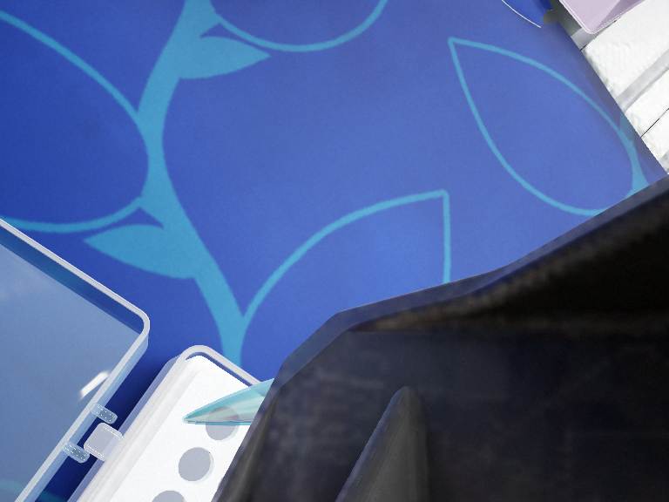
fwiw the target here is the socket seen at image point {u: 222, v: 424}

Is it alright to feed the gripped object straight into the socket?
No. Swing the gripped object's tail end 11° left and 7° down in the image, pivoting on its leading end. Shift the gripped object 9.4 mm right and 1.8 mm down in the image. Then slide it straight in.
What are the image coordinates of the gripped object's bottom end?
(185, 419)
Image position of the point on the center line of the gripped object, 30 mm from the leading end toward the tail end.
(240, 408)
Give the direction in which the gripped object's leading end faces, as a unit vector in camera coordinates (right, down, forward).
[-0.53, 0.30, 0.79]
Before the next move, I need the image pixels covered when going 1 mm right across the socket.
4.3
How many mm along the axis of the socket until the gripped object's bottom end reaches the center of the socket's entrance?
Unclear from nearly end-on: probably 3 to 18 mm. A look from the side would help.
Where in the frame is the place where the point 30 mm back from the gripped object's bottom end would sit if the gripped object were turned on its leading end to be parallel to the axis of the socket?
(207, 432)
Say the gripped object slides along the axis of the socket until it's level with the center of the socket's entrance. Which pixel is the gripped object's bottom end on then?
(181, 417)
